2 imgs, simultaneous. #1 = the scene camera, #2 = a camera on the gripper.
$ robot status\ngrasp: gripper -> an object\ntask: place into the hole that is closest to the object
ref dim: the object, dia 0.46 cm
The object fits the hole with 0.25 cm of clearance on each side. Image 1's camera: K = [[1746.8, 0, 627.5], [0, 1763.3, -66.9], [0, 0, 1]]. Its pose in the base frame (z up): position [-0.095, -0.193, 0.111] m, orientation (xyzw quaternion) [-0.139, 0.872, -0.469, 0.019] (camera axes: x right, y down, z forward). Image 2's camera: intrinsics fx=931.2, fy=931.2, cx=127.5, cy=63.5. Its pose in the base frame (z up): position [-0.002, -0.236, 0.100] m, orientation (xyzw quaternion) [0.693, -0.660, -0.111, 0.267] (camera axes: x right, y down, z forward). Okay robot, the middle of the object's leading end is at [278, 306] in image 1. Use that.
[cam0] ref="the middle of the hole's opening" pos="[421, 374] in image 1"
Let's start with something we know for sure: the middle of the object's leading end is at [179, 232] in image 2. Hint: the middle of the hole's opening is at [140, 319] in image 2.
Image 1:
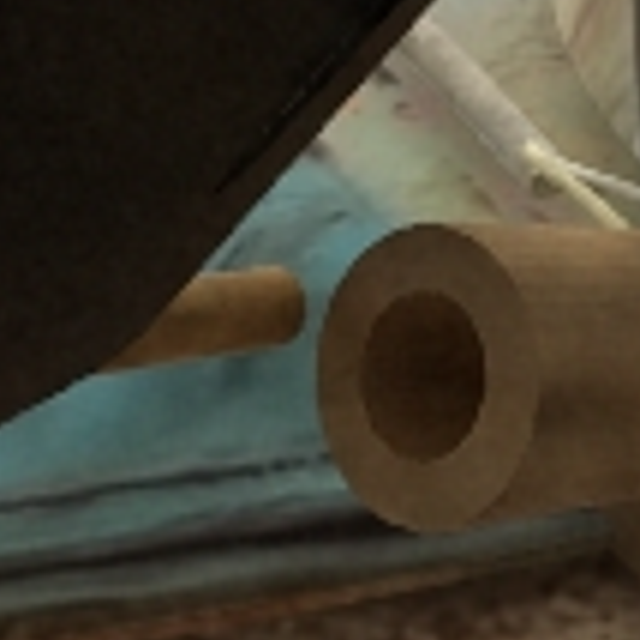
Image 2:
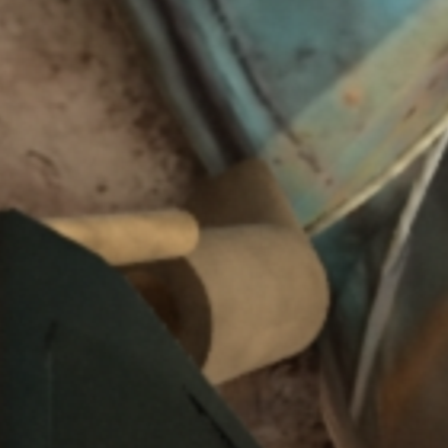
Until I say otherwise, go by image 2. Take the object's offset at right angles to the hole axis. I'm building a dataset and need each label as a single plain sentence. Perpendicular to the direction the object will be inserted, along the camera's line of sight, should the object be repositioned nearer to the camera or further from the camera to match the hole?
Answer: It should be repositioned further from the camera.

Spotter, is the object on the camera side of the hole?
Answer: Yes

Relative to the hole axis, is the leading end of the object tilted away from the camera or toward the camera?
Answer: Toward

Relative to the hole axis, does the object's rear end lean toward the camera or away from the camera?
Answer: Away

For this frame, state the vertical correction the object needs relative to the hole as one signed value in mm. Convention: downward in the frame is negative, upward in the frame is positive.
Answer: -7.8 mm

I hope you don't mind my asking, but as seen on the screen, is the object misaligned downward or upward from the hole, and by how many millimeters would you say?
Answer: Upward, 7.8 mm
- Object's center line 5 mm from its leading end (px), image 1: [217, 314]
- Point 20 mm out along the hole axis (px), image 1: [143, 393]
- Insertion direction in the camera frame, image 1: [0.57, 0.16, 0.81]
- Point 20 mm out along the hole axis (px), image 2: [14, 348]
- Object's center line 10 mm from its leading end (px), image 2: [116, 239]
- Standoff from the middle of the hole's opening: 1.6 mm
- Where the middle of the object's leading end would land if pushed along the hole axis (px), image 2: [188, 231]
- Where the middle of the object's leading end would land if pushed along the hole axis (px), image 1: [298, 305]

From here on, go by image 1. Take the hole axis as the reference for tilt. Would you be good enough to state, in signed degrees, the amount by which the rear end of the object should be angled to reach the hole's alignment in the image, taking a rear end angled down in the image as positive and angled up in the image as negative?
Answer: -4.8°
